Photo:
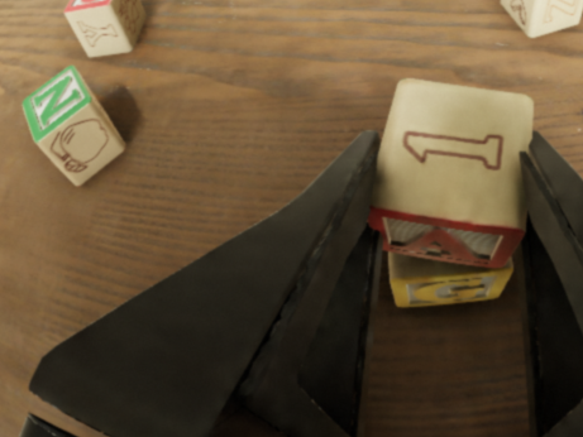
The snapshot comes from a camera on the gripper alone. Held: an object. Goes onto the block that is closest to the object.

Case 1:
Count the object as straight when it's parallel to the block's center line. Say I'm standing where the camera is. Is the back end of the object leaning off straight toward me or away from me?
Toward

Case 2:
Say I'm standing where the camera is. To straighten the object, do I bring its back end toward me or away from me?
Away

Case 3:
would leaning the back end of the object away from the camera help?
yes

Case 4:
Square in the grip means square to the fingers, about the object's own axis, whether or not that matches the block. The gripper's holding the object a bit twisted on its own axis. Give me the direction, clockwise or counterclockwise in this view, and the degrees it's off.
Clockwise, 9°

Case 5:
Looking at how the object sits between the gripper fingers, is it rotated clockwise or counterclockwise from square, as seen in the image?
Clockwise

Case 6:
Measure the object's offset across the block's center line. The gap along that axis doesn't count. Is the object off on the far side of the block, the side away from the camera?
Yes

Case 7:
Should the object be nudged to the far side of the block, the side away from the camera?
No

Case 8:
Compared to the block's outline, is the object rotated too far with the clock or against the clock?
with

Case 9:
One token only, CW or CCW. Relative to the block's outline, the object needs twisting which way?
CCW

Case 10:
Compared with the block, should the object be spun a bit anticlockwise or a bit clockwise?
anticlockwise
